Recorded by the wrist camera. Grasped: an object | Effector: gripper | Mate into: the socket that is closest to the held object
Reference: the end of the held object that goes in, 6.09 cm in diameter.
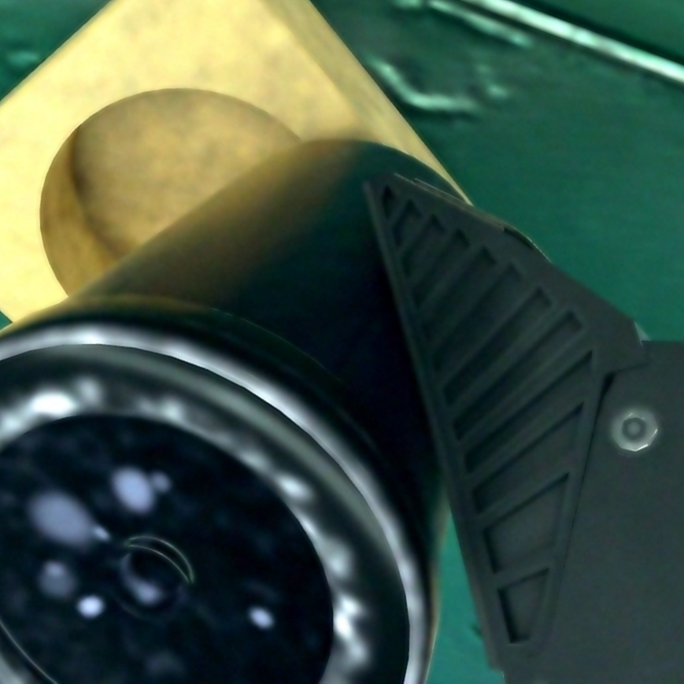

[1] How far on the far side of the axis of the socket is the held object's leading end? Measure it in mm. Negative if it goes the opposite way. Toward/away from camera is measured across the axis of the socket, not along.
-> +2
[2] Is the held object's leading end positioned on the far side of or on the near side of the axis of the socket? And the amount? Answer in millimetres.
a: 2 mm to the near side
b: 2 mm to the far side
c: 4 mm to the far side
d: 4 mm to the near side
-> b
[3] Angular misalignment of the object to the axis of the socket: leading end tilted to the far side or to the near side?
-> Far side
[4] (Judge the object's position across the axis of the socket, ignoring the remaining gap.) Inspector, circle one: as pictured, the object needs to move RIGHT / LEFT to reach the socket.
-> Left
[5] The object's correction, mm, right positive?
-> -33 mm
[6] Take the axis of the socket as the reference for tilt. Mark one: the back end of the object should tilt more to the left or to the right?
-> right
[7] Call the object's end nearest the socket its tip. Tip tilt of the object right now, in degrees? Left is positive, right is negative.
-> -15.2°
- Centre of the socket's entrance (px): [190, 234]
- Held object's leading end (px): [346, 285]
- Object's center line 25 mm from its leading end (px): [314, 333]
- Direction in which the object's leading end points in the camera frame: [0.25, -0.34, 0.91]
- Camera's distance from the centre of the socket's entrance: 20.0 cm
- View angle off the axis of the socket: 26.9°
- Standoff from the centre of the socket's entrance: 11 mm
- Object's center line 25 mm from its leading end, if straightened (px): [348, 352]
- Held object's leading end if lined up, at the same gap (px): [183, 257]
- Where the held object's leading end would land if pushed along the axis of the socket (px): [345, 261]
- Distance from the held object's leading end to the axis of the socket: 33 mm
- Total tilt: 16.3°
